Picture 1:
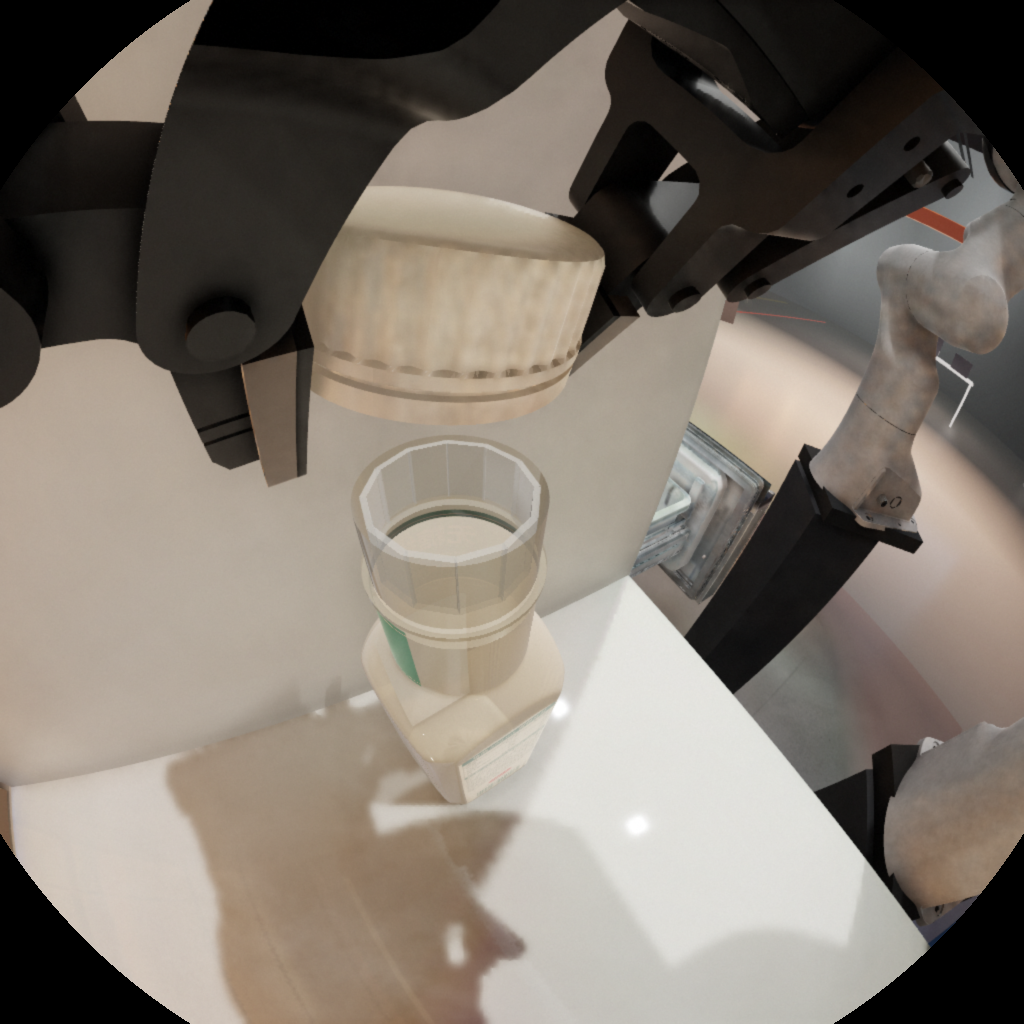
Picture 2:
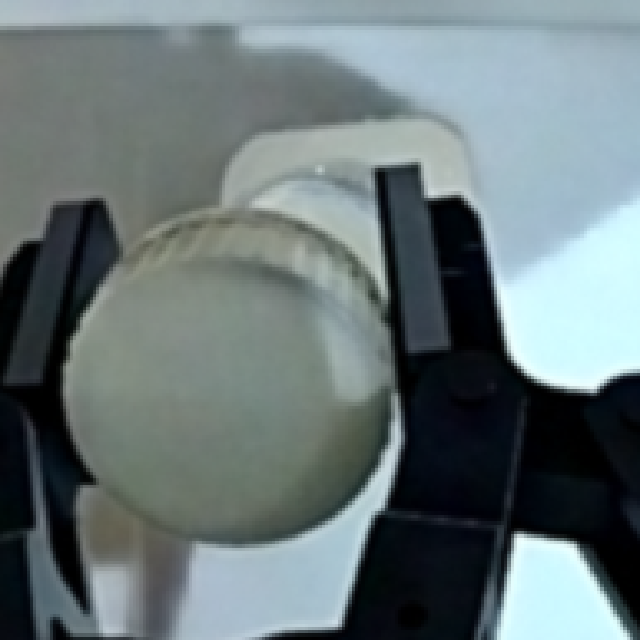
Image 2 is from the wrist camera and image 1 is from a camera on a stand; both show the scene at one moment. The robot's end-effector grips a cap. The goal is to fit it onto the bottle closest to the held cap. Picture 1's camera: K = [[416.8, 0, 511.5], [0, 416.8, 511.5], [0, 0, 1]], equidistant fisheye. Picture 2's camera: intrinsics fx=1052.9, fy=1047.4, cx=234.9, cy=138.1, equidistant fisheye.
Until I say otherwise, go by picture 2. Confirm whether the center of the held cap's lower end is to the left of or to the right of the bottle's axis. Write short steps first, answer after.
Leading end at (243, 351), bottle at (304, 297)
Gap along the axis ≈ 32.0 mm
Pushed straight on, it lands at (283, 309)
Its miss has a component of 21.2 px to the left
Scale that way ≈ 6.05 px/mm
Offset = 21.2 / 6.05 = 3.5 mm
Answer: Left
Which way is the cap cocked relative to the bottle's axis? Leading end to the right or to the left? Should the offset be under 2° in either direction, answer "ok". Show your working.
Leading end at (243, 351)
10 mm back along its center line: (234, 382)
If it were straight, that would be at (226, 368)
The difference has a component of 7.0 px to the right
At about 7.81 px/mm, that's 7.0 / 7.81 = 0.9 mm
Its back end leans asin(0.9 / 10) = 5° that way, so its leading end points to the left
Answer: Left
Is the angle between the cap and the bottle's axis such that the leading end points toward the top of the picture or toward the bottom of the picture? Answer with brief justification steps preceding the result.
Leading end at (243, 351)
10 mm back along its center line: (234, 382)
If it were straight, that would be at (226, 368)
The difference has a component of 13.6 px toward the bottom of the picture
At about 7.65 px/mm, that's 13.6 / 7.65 = 1.8 mm
Its back end leans asin(1.8 / 10) = 10° that way, so its leading end points toward the top of the picture
Answer: Up
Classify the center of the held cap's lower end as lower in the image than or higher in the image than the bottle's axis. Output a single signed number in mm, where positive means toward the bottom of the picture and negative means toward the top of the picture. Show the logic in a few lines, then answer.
Leading end at (243, 351), bottle at (304, 297)
Gap along the axis ≈ 32.0 mm
Pushed straight on, it lands at (283, 309)
Its miss has a component of 12.3 px toward the bottom of the picture
Scale that way ≈ 5.98 px/mm
Offset = 12.3 / 5.98 = 2.1 mm
Answer: 2.1
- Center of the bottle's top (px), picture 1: (450, 491)
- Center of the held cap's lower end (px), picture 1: (429, 337)
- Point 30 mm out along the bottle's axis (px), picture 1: (446, 342)
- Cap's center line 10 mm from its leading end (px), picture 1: (439, 273)
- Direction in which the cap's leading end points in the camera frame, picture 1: [-0.23, 0.63, 0.74]
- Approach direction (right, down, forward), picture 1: [-0.07, 0.73, 0.69]
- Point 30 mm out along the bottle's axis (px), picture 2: (271, 335)
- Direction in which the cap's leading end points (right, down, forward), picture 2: [0.12, -0.20, 0.97]
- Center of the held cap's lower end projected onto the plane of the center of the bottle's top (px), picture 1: (437, 502)
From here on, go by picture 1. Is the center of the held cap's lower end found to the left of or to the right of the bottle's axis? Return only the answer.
Left
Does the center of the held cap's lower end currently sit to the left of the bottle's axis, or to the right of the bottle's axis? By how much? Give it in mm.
2.5 mm left
